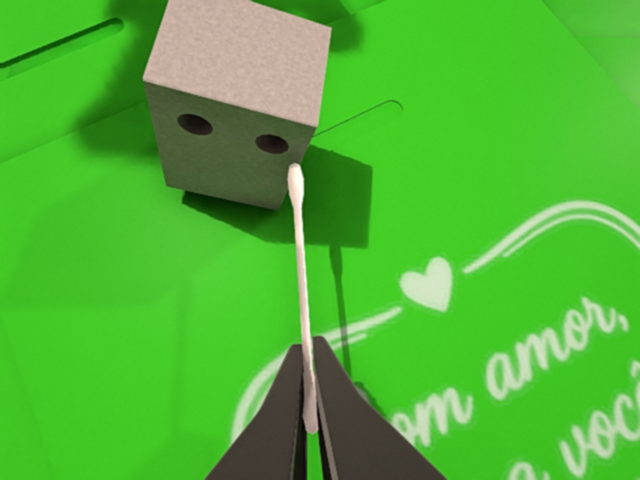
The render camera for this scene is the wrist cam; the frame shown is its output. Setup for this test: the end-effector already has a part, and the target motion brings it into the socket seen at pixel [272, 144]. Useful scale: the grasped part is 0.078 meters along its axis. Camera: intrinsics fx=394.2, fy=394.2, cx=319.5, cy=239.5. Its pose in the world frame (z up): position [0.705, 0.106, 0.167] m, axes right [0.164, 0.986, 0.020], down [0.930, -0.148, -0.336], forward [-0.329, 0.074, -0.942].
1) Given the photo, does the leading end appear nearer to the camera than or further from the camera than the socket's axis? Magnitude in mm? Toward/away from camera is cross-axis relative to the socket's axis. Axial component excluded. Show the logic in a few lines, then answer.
Leading end at [294, 163], socket at [272, 144]
Gap along the axis ≈ 1.5 mm
Pushed straight in, it lands at [295, 158]
Its miss has a component of 9.7 px further from the camera
Scale that way ≈ 1.7 px/mm
Offset = 9.7 / 1.7 = 5.7 mm
=> Further, 5.7 mm

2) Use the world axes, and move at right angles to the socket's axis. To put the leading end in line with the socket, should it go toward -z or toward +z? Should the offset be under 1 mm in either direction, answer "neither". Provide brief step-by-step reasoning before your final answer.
Move to the right ≈ -7.8 mm, along [0.27, 0.95, -0.16]
Move further from the camera ≈ -5.7 mm, along [-0.04, -0.15, -0.99]
z: -7.8 × -0.16 + -5.7 × -0.99 = 6.9 mm
=> +z

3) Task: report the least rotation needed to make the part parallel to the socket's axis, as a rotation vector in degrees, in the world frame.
[0, -1, -11]

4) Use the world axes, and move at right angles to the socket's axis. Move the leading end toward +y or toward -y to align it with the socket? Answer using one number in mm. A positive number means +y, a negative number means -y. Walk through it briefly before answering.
Move to the right ≈ -7.8 mm, along [0.27, 0.95, -0.16]
Move further from the camera ≈ -5.7 mm, along [-0.04, -0.15, -0.99]
y: -7.8 × 0.95 + -5.7 × -0.15 = -6.6 mm
=> -6.6

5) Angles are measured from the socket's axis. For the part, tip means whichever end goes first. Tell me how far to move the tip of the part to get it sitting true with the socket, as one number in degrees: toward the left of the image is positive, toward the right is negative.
-11°

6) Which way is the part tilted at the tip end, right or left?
Left
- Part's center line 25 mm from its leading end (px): [299, 237]
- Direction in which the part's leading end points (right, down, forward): [-0.08, -0.94, 0.32]
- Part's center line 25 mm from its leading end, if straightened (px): [282, 236]
